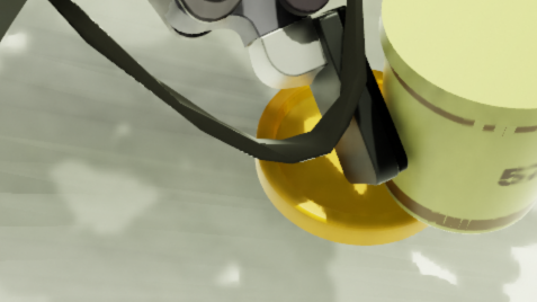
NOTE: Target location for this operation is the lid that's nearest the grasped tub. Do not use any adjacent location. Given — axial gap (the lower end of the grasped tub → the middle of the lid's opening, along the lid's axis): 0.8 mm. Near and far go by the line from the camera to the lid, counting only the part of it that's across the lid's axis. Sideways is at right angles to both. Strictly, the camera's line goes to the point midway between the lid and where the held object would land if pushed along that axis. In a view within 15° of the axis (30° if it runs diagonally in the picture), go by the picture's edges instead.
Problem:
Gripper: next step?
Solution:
Shift the grasped tub 24.3 mm left and 1.0 mm away from the camera. Then guide it straight in.
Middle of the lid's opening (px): (357, 141)
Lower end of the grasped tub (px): (457, 169)
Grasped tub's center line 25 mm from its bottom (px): (477, 102)
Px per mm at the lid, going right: 4.1
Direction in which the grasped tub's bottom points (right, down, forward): [0.07, 0.65, 0.76]
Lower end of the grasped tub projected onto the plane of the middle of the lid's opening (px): (456, 171)
